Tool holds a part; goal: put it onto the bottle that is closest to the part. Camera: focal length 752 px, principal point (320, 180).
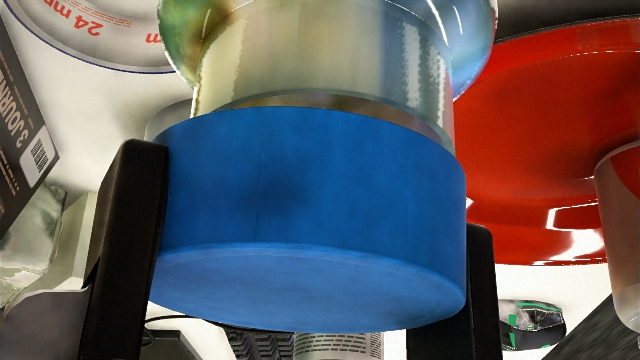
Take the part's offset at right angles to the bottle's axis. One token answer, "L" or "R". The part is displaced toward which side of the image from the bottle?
L

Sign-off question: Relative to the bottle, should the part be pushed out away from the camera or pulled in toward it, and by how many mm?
Out away from the camera, 4.2 mm

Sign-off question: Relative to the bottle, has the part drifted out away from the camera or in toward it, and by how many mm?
In toward the camera, 4.2 mm

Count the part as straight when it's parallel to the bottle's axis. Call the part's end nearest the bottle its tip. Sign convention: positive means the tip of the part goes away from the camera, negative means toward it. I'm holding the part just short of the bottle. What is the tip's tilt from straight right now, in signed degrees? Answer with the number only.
-3.4

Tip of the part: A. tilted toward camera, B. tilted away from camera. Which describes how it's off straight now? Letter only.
A
